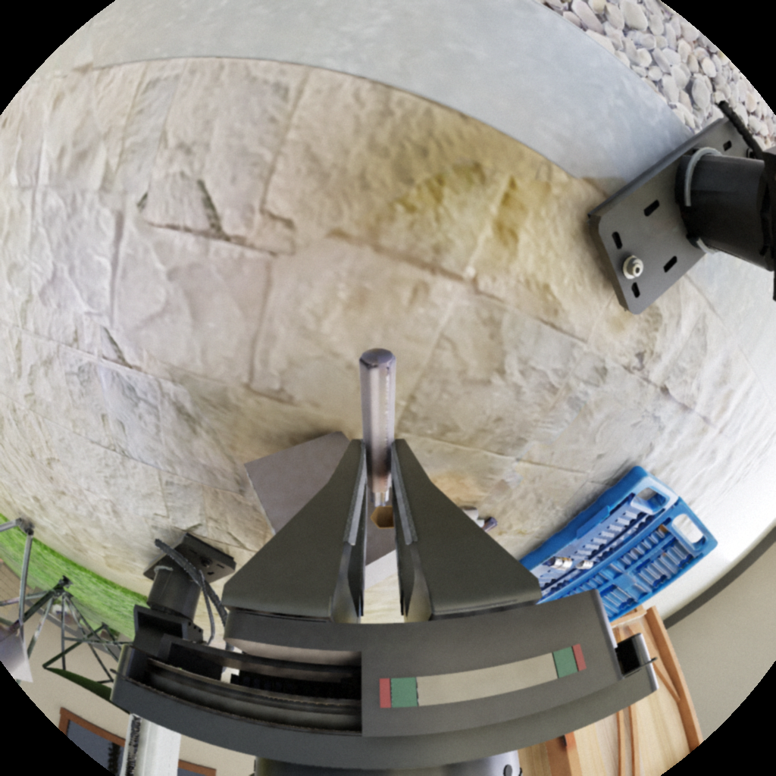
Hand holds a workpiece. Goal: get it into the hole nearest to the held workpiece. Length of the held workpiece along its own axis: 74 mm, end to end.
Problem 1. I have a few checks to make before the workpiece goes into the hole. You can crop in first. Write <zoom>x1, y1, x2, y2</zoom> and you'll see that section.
<zoom>290, 450, 440, 600</zoom>
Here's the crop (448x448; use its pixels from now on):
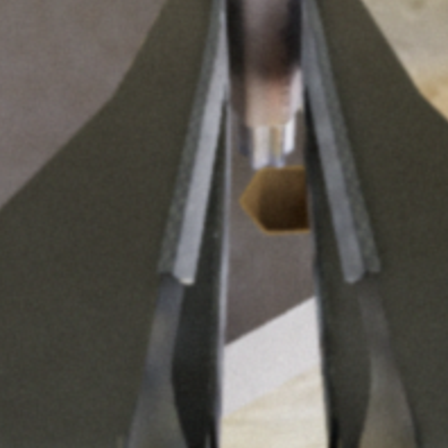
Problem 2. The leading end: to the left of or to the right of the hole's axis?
left
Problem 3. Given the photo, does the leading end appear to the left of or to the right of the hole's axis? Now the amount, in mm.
left, 4 mm
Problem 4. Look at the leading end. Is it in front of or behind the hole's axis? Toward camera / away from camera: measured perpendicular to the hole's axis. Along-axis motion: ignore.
in front
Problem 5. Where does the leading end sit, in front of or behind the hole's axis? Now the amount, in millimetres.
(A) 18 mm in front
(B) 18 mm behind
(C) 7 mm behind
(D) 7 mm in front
D
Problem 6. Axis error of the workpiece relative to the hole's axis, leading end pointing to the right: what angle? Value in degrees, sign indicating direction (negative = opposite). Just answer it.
3
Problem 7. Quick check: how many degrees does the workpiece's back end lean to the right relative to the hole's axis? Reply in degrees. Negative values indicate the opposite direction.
-3
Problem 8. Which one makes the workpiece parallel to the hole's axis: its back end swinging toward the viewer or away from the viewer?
away
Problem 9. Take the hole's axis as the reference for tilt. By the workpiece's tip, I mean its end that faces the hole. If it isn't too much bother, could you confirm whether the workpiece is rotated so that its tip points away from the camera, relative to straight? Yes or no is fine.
Yes
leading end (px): [266, 150]
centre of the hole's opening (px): [286, 199]
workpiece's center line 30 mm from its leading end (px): [264, 20]
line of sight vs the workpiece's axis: 33 degrees
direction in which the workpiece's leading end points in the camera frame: [-0.01, 0.80, 0.60]
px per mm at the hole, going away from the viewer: 4.7
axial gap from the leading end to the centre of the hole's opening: 22 mm
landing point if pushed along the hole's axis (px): [260, 229]
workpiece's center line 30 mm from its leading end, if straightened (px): [276, 6]
